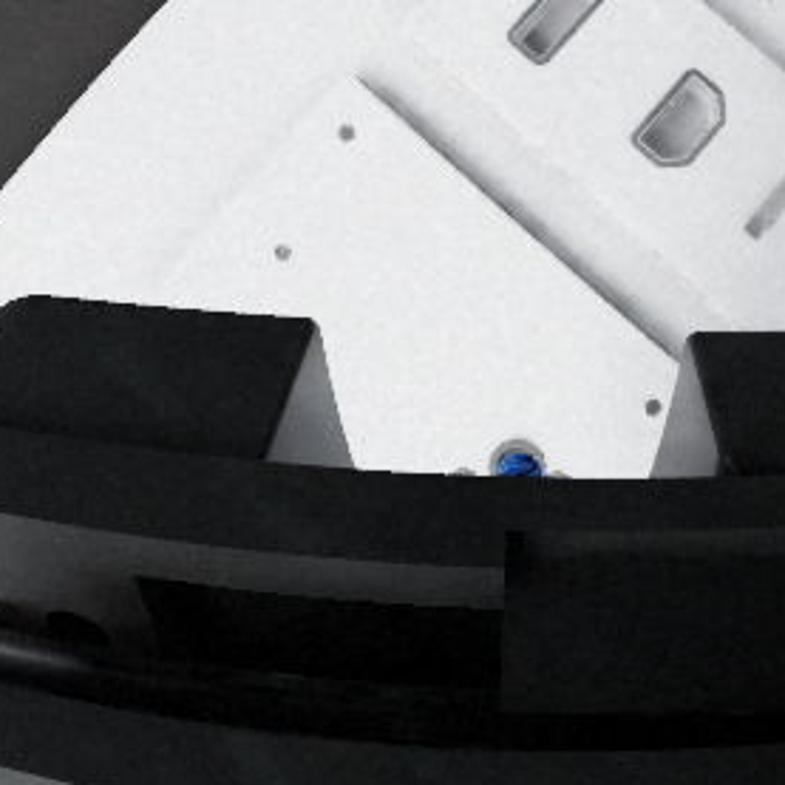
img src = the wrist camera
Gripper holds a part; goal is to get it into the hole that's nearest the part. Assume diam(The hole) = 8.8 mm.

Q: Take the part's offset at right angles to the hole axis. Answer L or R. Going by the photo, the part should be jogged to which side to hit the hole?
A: L
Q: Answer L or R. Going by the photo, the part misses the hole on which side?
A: R
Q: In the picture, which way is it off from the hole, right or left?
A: right
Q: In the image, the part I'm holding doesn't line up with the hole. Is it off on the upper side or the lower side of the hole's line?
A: upper
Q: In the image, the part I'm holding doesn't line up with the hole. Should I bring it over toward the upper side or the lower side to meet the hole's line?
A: lower
